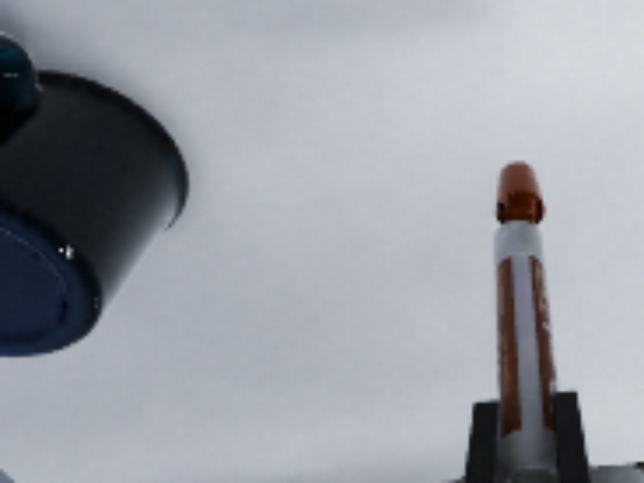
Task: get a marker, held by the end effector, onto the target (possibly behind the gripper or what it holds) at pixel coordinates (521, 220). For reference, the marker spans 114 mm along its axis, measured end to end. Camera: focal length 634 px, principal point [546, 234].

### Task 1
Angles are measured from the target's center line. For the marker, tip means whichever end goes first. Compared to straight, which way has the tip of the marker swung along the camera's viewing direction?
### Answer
Toward the camera
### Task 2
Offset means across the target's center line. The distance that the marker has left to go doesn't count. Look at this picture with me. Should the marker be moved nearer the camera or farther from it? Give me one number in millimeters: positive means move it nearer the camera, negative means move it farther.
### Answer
+5.6 mm
